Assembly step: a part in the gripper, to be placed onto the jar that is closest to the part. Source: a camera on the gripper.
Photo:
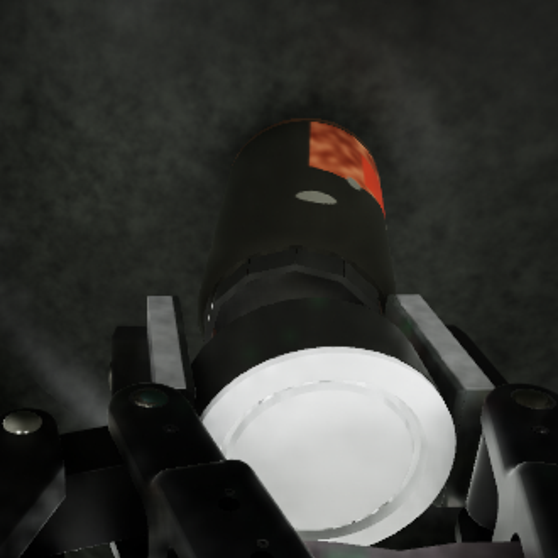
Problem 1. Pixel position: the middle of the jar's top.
(293, 344)
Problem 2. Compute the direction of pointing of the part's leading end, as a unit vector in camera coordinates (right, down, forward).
[0.03, -0.51, 0.86]
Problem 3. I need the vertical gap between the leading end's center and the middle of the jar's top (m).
0.0235
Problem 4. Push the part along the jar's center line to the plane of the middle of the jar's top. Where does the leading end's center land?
(301, 330)
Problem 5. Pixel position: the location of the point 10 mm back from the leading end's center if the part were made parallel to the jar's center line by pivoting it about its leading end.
(297, 437)
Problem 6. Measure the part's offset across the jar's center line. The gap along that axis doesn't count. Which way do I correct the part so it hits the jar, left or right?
left
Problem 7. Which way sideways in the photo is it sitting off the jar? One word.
right
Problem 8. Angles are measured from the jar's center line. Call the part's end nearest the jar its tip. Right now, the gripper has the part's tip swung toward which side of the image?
Left
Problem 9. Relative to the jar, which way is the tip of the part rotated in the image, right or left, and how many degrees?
Left, 12 degrees
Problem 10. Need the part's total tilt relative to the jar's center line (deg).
12
